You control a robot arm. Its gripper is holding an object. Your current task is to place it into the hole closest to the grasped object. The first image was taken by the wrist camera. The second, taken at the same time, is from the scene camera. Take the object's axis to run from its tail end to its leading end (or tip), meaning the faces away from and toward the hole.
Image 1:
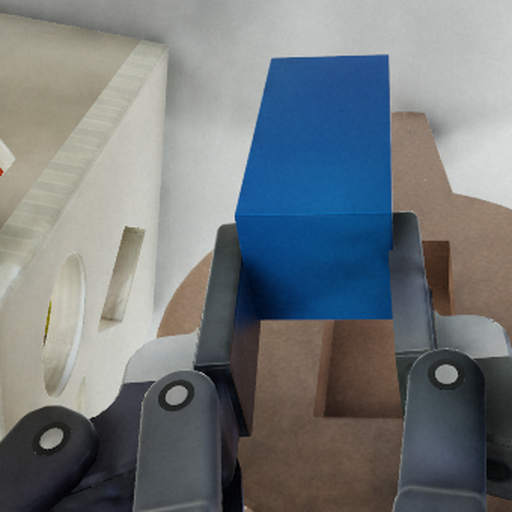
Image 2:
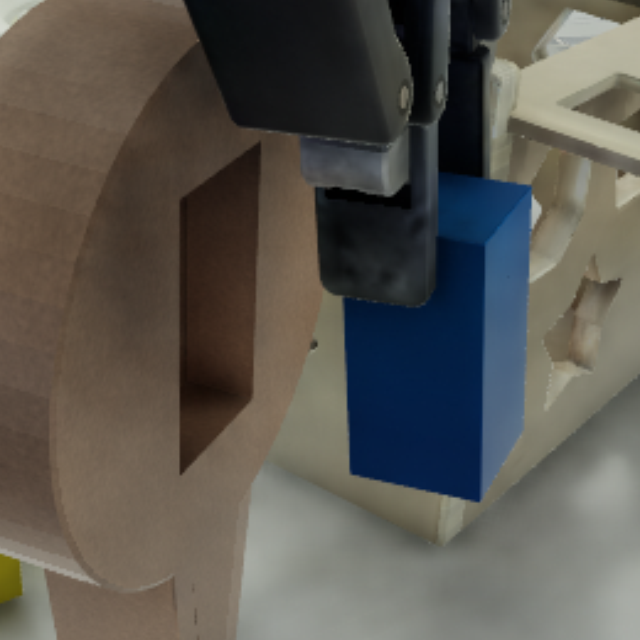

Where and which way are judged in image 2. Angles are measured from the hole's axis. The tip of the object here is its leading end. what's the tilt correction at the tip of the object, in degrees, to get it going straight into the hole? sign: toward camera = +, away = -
+4°
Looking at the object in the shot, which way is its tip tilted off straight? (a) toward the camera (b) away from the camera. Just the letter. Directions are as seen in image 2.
b
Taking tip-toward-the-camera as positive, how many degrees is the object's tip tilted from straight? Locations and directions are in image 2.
-4 degrees
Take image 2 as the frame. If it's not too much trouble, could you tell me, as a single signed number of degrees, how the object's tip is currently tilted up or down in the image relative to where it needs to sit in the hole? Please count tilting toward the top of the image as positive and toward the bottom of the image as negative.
-4°
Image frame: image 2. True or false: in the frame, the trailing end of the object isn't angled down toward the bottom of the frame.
True
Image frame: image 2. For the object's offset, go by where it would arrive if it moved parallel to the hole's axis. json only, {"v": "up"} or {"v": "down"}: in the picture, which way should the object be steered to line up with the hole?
{"v": "down"}
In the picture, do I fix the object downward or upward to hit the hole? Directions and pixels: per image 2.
Fix it downward in the picture.
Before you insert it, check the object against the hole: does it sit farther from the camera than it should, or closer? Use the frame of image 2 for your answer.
Farther
